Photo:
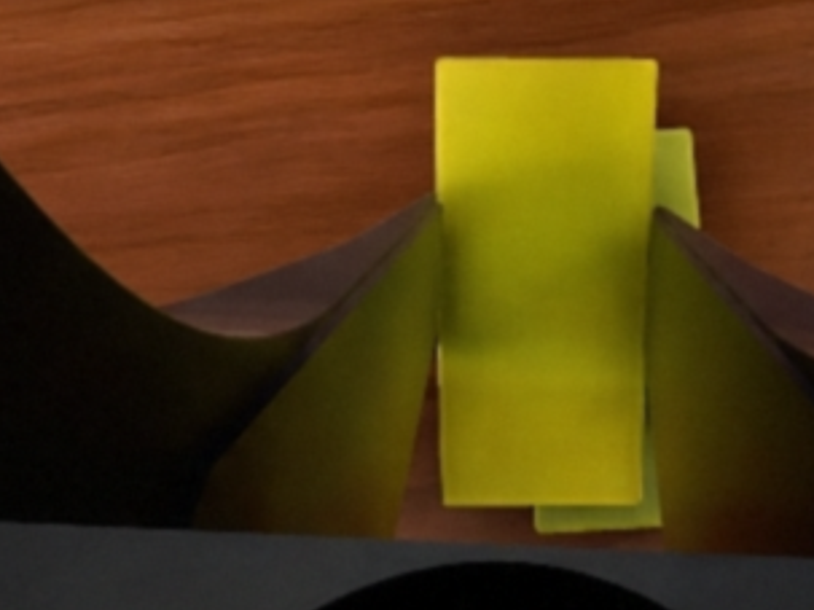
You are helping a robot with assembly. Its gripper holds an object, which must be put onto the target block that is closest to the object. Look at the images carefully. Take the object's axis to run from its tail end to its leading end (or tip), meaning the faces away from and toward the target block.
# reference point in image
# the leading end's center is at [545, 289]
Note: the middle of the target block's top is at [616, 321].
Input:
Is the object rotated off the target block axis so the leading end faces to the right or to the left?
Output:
Left

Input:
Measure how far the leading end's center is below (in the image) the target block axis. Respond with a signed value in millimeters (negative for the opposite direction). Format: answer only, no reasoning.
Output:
-5.0
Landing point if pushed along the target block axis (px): [548, 288]

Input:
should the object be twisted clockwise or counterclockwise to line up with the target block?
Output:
counterclockwise
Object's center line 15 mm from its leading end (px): [545, 289]
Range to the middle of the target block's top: 15.5 cm

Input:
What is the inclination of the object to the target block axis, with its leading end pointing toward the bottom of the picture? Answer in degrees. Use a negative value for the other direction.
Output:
0
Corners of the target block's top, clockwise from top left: [514, 136], [692, 124], [728, 526], [532, 537]
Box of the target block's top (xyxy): [514, 124, 728, 537]
